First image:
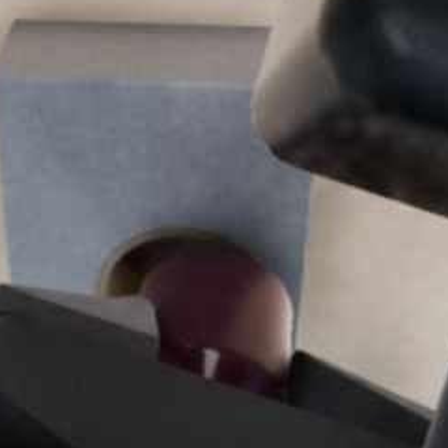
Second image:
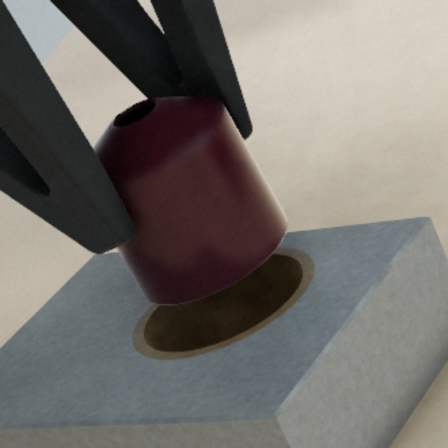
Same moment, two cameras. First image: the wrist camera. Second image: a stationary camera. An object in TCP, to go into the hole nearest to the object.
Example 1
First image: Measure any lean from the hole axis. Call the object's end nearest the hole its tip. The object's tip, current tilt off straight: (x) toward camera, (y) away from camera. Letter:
y

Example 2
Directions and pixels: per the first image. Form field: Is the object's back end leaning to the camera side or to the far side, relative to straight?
The back end leans 2° to the camera side.

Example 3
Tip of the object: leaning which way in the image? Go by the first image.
Right

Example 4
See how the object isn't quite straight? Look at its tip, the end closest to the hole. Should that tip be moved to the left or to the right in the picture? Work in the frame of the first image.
Left

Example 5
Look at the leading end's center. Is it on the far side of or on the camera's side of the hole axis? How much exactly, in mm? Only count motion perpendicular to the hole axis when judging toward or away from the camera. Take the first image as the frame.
Camera's side, 3.1 mm

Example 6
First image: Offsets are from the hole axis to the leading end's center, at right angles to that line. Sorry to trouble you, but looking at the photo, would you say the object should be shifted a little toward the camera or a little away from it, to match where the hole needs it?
away

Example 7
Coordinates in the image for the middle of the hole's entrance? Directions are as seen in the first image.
x=182, y=297

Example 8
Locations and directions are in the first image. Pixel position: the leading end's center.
x=214, y=308

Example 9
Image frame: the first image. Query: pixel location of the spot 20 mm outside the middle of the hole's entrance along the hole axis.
x=176, y=370

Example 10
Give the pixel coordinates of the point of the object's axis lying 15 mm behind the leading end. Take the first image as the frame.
x=207, y=363

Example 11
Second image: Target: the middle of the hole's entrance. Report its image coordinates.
x=223, y=301

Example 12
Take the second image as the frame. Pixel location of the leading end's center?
x=215, y=255

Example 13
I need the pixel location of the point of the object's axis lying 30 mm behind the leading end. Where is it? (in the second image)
x=139, y=121

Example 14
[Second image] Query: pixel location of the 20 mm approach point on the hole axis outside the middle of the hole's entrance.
x=178, y=209

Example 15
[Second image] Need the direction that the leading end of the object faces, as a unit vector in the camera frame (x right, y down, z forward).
[0.41, 0.79, 0.45]

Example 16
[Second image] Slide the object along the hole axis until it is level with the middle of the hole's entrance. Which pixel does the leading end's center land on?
x=228, y=282

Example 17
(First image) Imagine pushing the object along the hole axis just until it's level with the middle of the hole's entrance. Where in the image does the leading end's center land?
x=215, y=288
